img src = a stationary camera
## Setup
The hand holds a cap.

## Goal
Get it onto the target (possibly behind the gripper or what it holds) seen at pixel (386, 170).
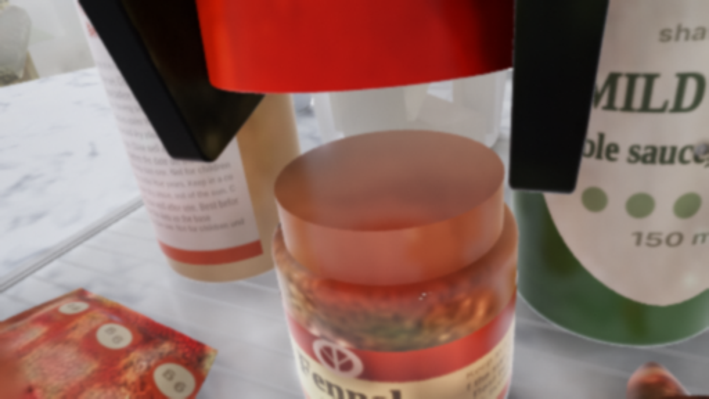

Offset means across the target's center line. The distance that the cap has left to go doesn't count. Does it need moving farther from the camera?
Yes.

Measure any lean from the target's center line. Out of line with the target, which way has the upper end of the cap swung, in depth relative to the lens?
Away from the lens

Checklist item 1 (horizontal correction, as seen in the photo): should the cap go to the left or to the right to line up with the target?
Right

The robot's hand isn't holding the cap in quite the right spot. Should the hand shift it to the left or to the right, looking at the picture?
It should shift it to the right.

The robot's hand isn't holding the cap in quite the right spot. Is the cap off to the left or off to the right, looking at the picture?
It's off to the left.
